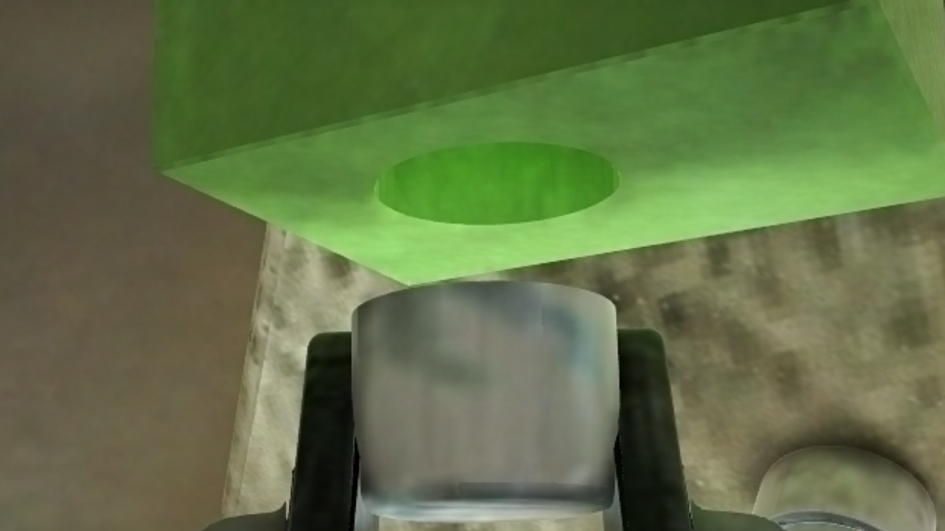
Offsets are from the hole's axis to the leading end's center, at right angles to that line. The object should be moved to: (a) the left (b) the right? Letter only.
b
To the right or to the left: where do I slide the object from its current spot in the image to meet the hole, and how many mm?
To the right, 2.4 mm
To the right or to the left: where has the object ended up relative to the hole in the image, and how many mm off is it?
To the left, 2.4 mm
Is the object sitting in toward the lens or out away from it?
in
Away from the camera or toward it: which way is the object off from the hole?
toward
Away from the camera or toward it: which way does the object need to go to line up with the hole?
away
